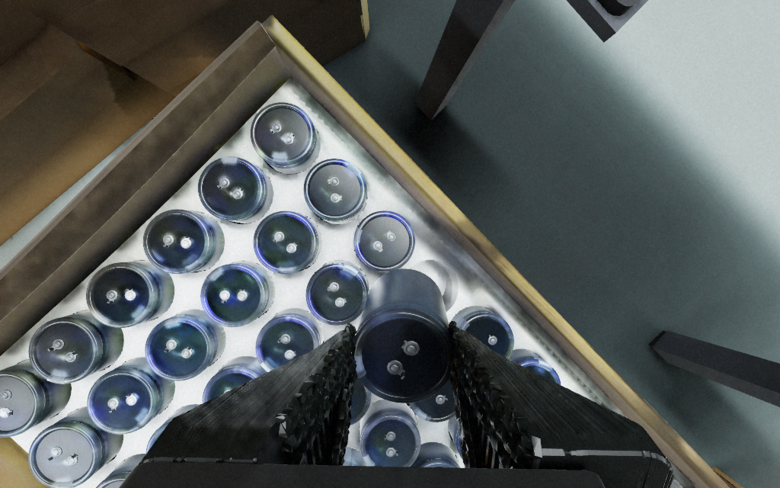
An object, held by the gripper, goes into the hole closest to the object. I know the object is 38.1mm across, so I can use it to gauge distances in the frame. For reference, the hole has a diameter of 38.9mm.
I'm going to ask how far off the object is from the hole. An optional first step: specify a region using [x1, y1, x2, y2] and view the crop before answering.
[300, 210, 490, 400]
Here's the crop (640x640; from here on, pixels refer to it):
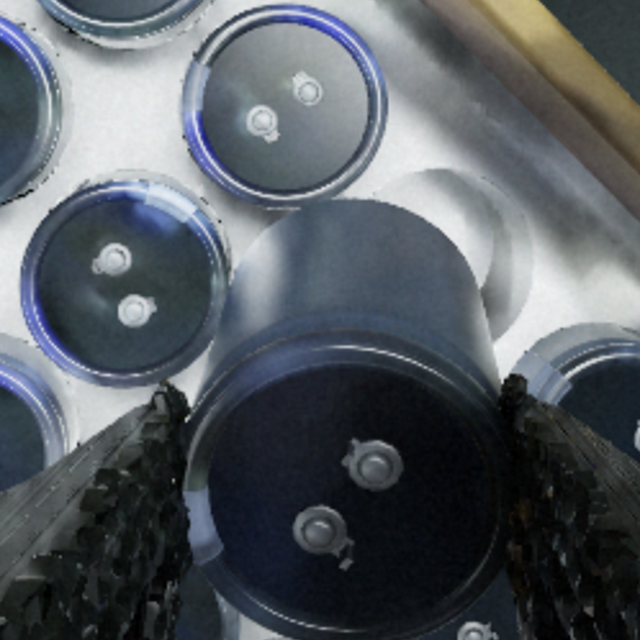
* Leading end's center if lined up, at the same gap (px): (520, 320)
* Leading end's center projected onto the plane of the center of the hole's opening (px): (314, 262)
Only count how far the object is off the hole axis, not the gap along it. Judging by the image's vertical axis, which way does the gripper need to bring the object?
Down
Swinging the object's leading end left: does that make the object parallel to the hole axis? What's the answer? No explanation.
Yes
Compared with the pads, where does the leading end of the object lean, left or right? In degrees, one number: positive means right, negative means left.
1.0
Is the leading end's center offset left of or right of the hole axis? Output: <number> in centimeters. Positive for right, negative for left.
-2.5
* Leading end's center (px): (353, 317)
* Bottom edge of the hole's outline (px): (439, 362)
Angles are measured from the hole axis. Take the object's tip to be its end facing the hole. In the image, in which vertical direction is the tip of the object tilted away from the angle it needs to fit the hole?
Up
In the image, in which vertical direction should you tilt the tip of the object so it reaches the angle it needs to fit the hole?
Down
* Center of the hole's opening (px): (439, 265)
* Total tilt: 15.5°
